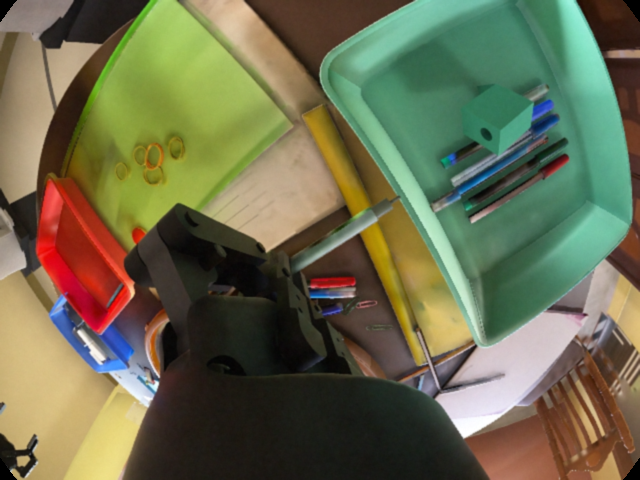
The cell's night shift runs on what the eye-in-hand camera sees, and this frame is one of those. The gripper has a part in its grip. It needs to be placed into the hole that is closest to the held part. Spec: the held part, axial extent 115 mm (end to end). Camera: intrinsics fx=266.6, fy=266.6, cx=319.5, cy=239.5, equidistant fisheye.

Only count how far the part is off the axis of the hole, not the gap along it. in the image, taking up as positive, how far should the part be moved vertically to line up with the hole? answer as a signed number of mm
-3 mm

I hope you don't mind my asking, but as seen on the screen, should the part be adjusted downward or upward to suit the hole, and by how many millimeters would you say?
Downward, 3 mm

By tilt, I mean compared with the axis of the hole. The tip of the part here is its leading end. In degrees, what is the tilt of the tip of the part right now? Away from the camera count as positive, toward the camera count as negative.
-9°

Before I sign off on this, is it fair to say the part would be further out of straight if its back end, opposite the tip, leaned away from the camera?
Yes

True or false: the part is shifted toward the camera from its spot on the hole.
True

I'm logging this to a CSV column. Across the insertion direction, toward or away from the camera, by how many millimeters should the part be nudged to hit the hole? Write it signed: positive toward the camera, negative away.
-4

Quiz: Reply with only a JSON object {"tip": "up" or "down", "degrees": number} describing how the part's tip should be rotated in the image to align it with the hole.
{"tip": "up", "degrees": 5}

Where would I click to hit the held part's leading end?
[400, 196]

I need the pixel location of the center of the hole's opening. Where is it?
[486, 134]

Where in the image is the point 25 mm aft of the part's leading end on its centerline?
[364, 219]

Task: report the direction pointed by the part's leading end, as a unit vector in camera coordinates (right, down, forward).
[0.82, -0.53, -0.23]

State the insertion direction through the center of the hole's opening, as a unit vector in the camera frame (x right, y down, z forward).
[0.79, -0.60, -0.07]

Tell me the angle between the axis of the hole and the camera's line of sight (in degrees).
52°

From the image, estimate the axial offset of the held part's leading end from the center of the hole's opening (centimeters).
7.9 cm

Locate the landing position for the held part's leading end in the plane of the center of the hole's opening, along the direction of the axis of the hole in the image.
[485, 129]
